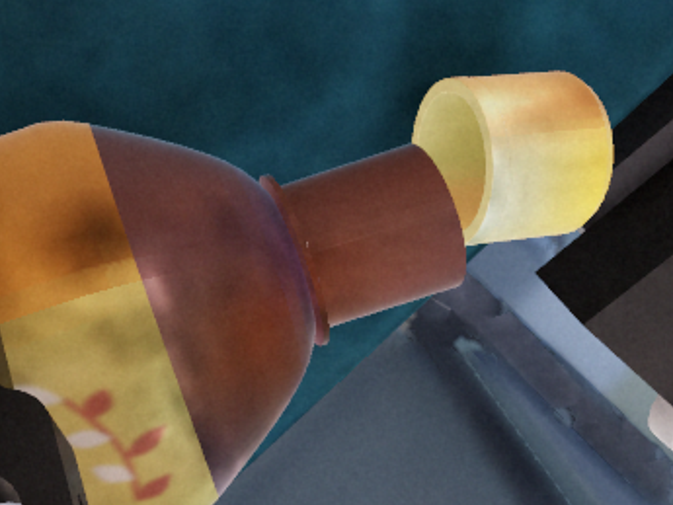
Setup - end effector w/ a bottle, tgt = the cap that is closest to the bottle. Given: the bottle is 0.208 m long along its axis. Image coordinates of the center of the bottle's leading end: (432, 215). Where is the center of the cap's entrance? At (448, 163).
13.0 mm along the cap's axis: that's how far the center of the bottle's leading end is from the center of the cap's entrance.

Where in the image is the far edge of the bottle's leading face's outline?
(409, 213)

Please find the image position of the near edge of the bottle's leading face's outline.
(459, 217)

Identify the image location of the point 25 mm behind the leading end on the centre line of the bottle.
(288, 263)

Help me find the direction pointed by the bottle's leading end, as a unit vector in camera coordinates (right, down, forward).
[0.95, -0.32, -0.05]

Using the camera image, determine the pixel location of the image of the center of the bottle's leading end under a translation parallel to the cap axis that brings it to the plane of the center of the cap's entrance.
(506, 207)

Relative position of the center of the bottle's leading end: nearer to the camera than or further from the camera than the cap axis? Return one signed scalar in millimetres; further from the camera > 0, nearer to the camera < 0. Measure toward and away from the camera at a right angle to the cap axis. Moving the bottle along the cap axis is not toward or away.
-18.9

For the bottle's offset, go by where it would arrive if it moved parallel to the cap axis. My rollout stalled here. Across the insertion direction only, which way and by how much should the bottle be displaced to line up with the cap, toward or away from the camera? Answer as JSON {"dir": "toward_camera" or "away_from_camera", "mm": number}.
{"dir": "away_from_camera", "mm": 18.9}

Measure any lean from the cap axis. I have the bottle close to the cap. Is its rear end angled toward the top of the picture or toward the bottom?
Bottom

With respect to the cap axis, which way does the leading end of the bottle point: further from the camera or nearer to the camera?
nearer

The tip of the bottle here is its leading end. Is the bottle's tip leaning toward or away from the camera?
It's leaning toward the camera.
